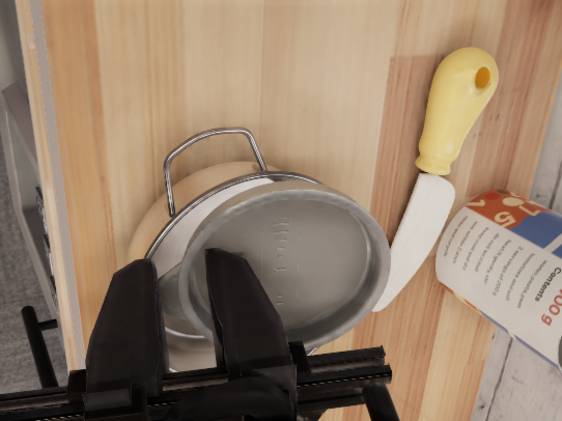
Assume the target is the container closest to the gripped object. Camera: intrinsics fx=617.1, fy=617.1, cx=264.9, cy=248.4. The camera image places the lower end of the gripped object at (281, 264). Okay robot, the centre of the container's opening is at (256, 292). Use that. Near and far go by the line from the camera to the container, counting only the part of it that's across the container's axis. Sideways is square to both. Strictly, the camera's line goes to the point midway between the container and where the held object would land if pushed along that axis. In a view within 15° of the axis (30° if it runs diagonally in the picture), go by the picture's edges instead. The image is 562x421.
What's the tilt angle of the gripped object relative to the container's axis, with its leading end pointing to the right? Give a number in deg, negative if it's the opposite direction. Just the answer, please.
+20
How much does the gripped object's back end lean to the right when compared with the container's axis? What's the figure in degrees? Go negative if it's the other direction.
-20
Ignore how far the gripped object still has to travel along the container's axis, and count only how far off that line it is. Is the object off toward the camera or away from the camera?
toward the camera
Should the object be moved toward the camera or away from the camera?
away from the camera
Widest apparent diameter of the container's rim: 245 px
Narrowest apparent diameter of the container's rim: 183 px
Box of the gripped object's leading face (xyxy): [182, 180, 377, 334]
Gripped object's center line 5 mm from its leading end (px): (284, 275)
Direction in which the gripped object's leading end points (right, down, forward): [-0.15, -0.61, 0.78]
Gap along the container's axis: 35 mm
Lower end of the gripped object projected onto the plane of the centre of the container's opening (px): (234, 219)
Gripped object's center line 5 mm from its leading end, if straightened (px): (289, 272)
